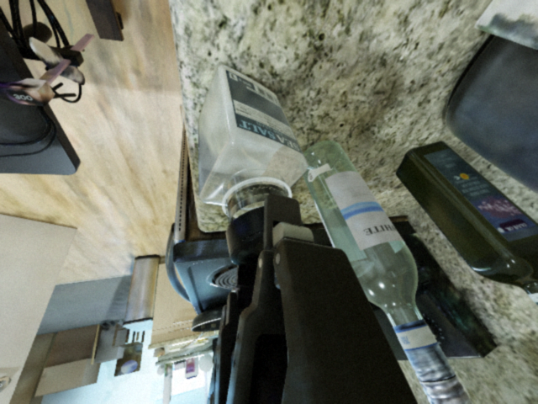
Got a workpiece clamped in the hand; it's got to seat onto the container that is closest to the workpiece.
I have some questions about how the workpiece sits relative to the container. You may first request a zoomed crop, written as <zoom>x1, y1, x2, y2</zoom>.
<zoom>190, 140, 320, 270</zoom>
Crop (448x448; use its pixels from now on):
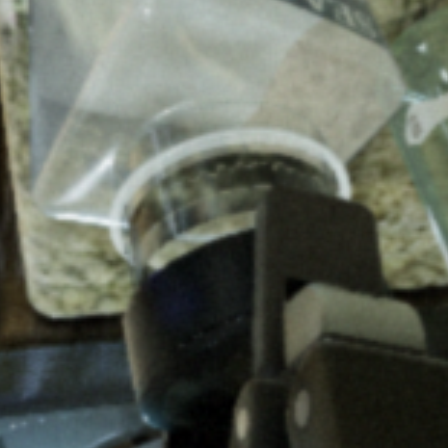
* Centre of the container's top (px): [246, 275]
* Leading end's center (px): [252, 296]
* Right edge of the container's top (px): [355, 250]
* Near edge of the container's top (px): [231, 209]
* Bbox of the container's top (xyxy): [132, 205, 355, 331]
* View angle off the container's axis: 59°
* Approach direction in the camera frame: [-0.21, -0.79, 0.58]
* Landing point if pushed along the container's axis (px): [247, 276]
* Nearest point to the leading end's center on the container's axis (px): [251, 296]

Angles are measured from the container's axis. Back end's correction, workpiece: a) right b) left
b

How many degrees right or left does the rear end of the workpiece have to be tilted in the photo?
4° left.

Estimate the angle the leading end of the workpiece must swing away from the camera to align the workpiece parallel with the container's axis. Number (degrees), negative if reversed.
3

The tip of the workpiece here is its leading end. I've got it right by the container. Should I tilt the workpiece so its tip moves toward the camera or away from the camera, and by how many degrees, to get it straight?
Tip away from the camera, 3°
